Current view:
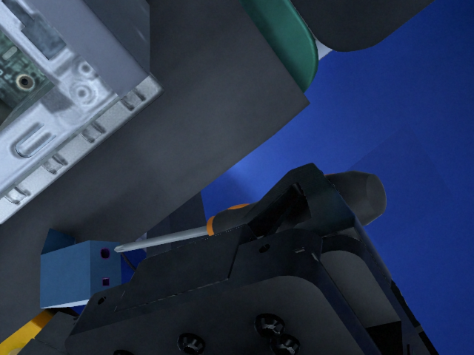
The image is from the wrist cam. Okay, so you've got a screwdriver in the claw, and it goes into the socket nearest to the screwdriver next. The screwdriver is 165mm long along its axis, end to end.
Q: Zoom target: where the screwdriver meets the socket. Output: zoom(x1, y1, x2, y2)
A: zoom(70, 210, 170, 310)
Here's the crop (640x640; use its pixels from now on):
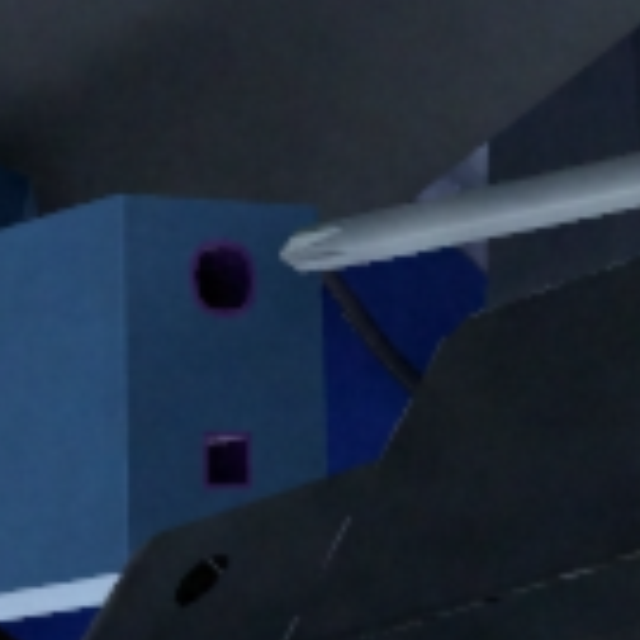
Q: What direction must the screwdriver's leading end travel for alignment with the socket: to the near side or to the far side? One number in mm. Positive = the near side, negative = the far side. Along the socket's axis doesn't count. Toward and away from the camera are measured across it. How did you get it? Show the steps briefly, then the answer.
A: Leading end at (287, 254), socket at (223, 278)
Gap along the axis ≈ 10.7 mm
Pushed straight in, it lands at (217, 273)
Its miss has a component of 4.8 px to the near side
Scale that way ≈ 9.36 px/mm
Offset = 4.8 / 9.36 = 0.5 mm
Final answer: -0.5
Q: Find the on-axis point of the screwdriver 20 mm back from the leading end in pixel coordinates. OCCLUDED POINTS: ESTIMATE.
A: (425, 225)
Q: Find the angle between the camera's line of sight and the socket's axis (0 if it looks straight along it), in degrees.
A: 35
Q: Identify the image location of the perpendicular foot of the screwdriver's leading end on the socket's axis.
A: (294, 259)
